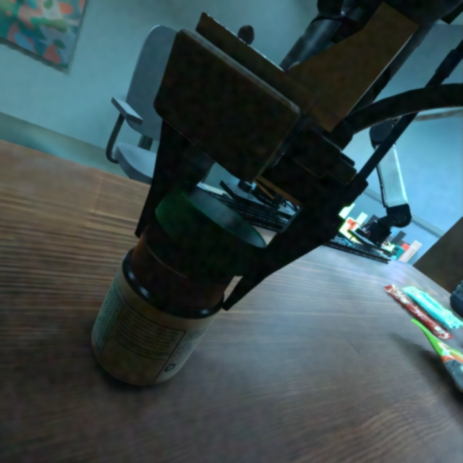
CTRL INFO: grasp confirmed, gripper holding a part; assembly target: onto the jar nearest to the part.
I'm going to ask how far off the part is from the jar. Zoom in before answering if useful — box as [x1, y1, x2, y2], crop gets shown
[110, 170, 300, 360]
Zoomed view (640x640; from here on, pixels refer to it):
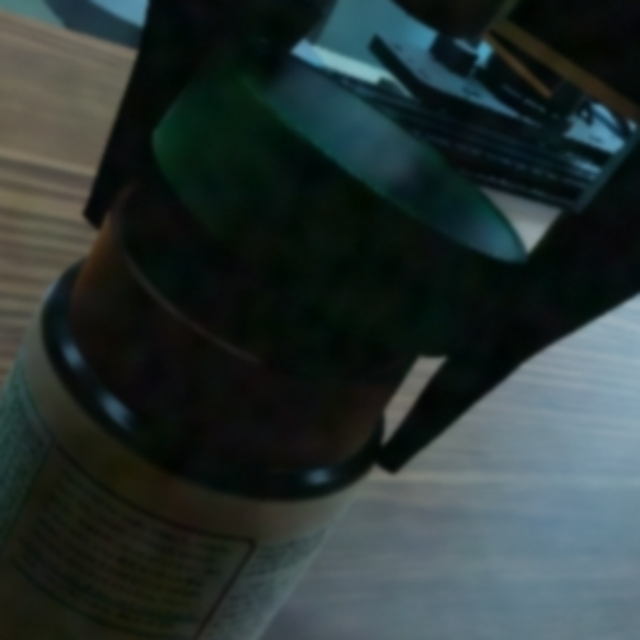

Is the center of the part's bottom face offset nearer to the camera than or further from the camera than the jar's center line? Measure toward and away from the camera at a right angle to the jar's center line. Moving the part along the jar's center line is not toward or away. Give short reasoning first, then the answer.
Lower end at [316, 231], jar at [274, 269]
Gap along the axis ≈ 5.7 mm
Pushed straight on, it lands at [302, 256]
Its miss has a component of 24.2 px further from the camera
Scale that way ≈ 2.51 px/mm
Offset = 24.2 / 2.51 = 9.6 mm
Final answer: further

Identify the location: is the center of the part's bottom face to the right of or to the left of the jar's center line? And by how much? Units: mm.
right, 3.2 mm

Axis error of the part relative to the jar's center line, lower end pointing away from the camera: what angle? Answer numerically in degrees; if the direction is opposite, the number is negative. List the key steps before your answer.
Lower end at [316, 231]
20 mm back along its center line: [379, 145]
If it were straight, that would be at [367, 140]
The difference has a component of 3.9 px further from the camera
At about 1.73 px/mm, that's 3.9 / 1.73 = 2.3 mm
Its top leans asin(2.3 / 20) = 7° that way, so its lower end points nearer to the camera
Final answer: -7
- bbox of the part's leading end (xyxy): [152, 119, 462, 357]
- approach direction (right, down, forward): [-0.48, 0.81, 0.34]
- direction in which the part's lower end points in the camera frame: [-0.59, 0.78, 0.22]
